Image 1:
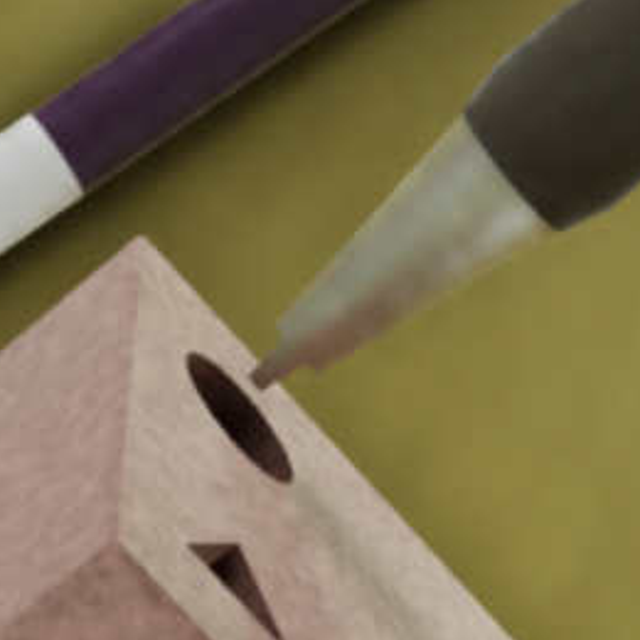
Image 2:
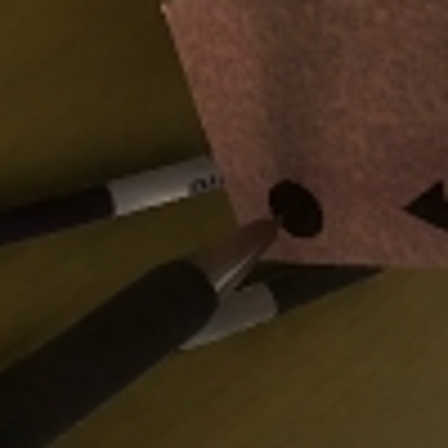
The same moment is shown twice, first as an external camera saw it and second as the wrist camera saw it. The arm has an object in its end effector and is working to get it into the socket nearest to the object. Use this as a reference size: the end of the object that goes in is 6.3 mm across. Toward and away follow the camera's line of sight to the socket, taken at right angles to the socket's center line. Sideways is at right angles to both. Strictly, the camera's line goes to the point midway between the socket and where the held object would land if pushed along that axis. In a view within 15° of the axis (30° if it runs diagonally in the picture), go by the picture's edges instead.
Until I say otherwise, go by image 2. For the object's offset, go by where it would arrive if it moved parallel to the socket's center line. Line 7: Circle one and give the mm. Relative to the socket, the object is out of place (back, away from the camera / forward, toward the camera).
Back, away from the camera, 1.8 mm
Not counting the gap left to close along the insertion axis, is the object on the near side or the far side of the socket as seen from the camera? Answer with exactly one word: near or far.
far
